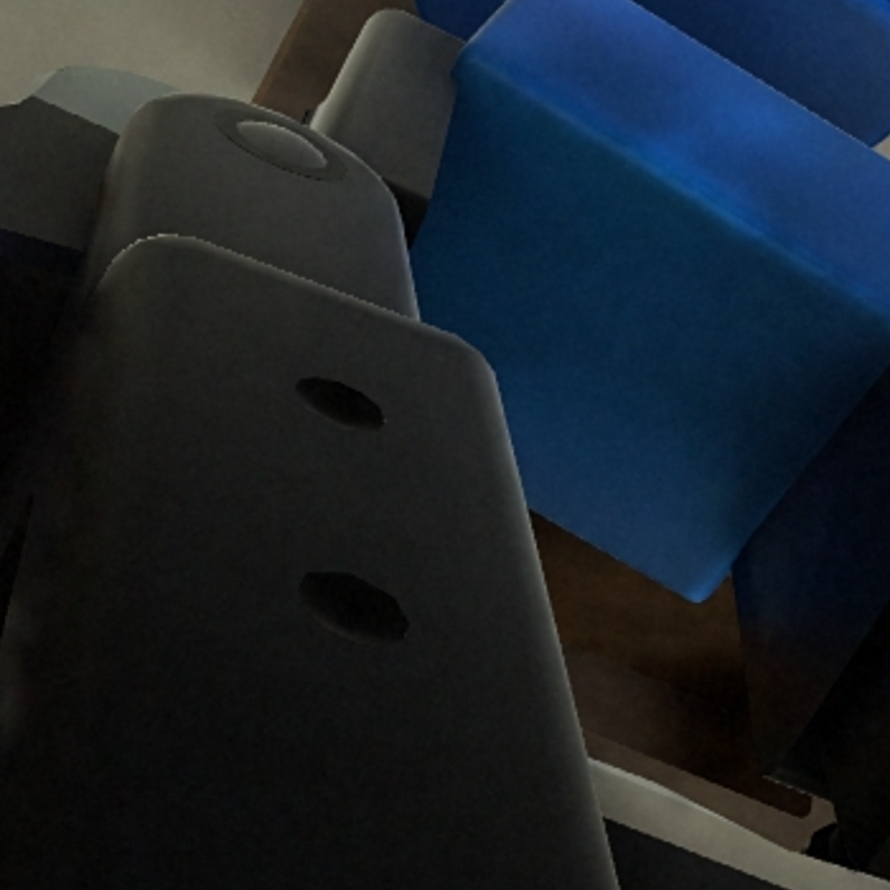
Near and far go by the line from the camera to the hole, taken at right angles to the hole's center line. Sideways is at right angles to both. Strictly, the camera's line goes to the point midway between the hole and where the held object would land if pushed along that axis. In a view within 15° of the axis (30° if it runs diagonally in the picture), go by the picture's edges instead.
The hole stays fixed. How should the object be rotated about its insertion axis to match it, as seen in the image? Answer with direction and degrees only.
counterclockwise 11 degrees
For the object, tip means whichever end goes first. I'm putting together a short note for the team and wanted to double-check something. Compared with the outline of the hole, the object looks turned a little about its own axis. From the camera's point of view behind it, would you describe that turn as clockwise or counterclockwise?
Clockwise
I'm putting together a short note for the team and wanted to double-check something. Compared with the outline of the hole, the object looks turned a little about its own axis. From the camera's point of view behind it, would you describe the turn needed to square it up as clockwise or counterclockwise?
Counterclockwise
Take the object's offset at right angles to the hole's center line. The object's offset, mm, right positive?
-13.2 mm
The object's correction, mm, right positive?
13.2 mm
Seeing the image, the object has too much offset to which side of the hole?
The left
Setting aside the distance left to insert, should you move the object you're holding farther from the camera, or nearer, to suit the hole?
Nearer
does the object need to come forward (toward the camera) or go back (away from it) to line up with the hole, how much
forward, 2.0 mm
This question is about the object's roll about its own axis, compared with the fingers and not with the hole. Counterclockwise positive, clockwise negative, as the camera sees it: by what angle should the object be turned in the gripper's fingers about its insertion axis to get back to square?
10°
